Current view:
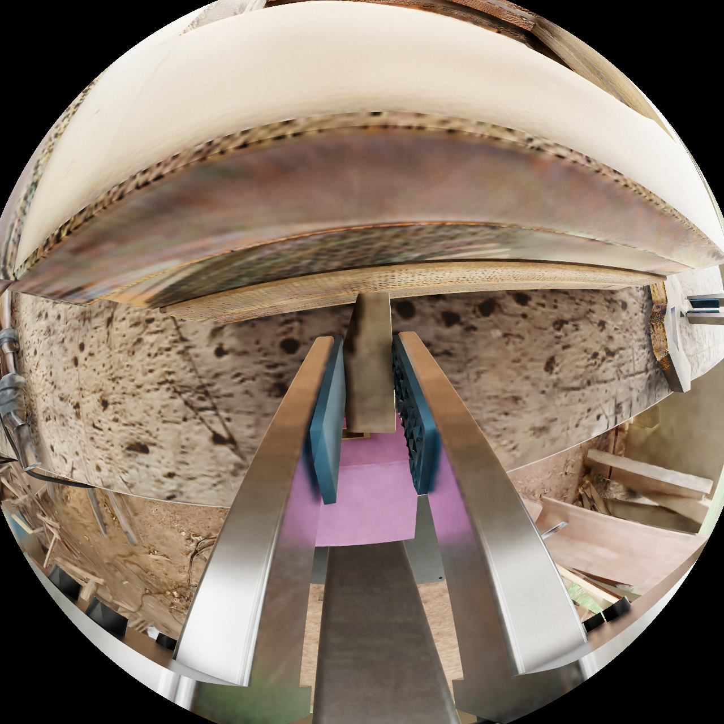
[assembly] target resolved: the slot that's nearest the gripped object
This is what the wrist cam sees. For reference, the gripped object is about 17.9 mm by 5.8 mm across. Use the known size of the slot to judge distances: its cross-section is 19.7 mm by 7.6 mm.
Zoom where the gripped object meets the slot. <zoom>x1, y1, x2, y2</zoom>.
<zoom>240, 290, 480, 530</zoom>
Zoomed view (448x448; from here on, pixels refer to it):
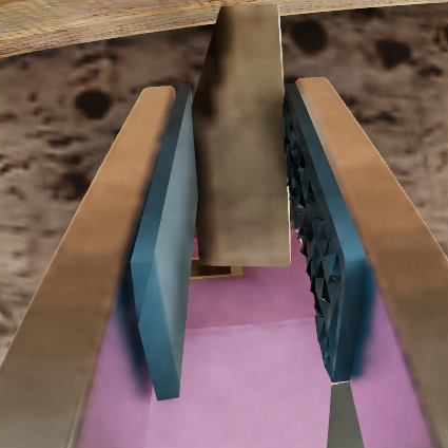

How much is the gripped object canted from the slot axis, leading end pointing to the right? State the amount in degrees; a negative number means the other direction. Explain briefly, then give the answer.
Leading end at x=245, y=259
30 mm back along its center line: x=237, y=112
If it were straight, that would be at x=236, y=113
The difference has a component of 0.7 px to the right
At about 5.47 px/mm, that's 0.7 / 5.47 = 0.1 mm
Its rear end leans asin(0.1 / 30) = 0° that way
So: 0

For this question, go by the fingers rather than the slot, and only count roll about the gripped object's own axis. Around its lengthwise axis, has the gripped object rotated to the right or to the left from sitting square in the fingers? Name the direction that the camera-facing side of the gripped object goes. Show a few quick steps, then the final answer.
Across its leading end, its midline runs from x=202, y=259 to x=290, y=259
Square in the fingers, that would run from x=201, y=261 to x=290, y=256
So it's rolled about 8° to the left
So: left

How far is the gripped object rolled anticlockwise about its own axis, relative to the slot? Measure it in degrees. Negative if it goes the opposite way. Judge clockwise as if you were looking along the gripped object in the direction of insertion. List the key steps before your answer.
Across its leading end, its midline runs from x=202, y=259 to x=290, y=259
Matched to the slot, that would run from x=201, y=263 to x=289, y=255
So it's rolled about 11° clockwise
So: -11

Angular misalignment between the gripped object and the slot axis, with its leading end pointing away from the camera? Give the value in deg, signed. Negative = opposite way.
-1

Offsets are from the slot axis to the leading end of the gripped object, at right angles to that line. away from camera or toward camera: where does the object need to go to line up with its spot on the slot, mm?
away from camera, 7.5 mm

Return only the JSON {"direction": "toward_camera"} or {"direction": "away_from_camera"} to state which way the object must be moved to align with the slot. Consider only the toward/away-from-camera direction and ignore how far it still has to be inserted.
{"direction": "away_from_camera"}

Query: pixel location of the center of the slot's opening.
x=185, y=268

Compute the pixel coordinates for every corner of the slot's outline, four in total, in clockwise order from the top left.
x=142, y=263, x=229, y=256, x=231, y=273, x=139, y=280

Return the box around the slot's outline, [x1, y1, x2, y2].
[139, 256, 231, 280]

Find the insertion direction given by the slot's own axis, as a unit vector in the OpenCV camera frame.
[0.07, 0.97, 0.25]

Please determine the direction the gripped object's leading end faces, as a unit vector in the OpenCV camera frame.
[0.06, 0.97, 0.24]

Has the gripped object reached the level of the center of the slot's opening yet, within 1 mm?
no

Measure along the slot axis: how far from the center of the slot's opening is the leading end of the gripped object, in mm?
5.1 mm

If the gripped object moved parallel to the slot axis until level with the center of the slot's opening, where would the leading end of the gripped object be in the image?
x=247, y=281
